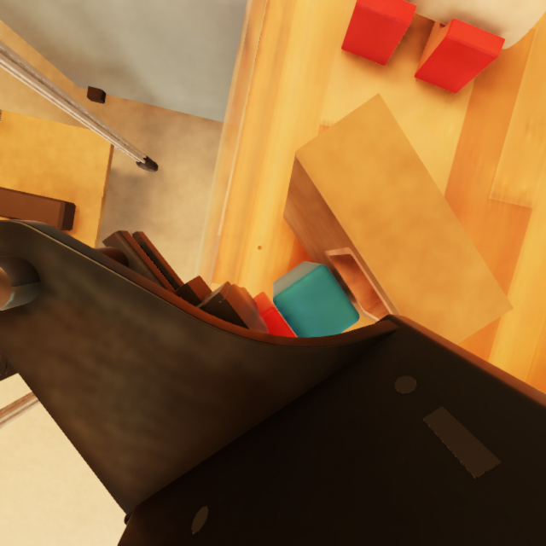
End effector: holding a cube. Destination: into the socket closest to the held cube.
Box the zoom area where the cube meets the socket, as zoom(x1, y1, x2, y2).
zoom(230, 220, 440, 430)
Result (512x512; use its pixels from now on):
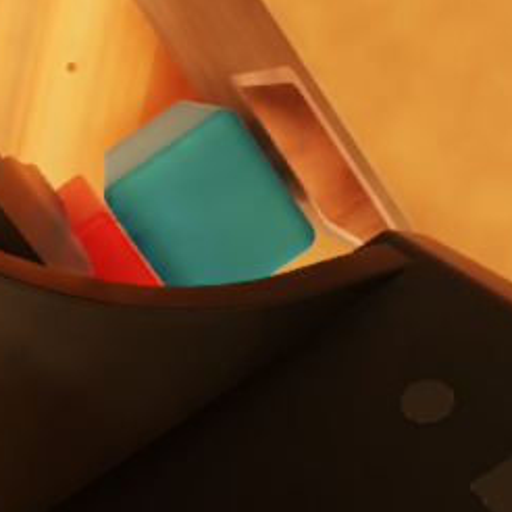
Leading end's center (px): (143, 258)
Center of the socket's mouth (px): (313, 164)
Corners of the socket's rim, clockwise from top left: (237, 85), (294, 82), (421, 276), (326, 220)
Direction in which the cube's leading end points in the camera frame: [0.80, -0.59, 0.06]
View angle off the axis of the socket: 78°
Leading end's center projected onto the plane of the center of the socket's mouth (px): (303, 151)
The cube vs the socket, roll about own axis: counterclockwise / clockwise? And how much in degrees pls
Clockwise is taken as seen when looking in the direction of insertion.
Clockwise, 7°
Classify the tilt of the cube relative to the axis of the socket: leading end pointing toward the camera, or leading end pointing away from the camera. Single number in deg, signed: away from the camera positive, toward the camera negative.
5
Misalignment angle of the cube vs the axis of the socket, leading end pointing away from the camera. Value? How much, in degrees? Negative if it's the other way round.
5
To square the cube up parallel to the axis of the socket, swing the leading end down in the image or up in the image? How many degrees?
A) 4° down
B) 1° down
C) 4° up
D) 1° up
A
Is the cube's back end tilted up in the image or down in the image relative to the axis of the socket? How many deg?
Down, 4°
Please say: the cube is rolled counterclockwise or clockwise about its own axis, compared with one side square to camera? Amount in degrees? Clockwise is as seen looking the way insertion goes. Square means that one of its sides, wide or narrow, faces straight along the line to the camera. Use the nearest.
Clockwise, 22°
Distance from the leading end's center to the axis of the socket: 2.4 mm
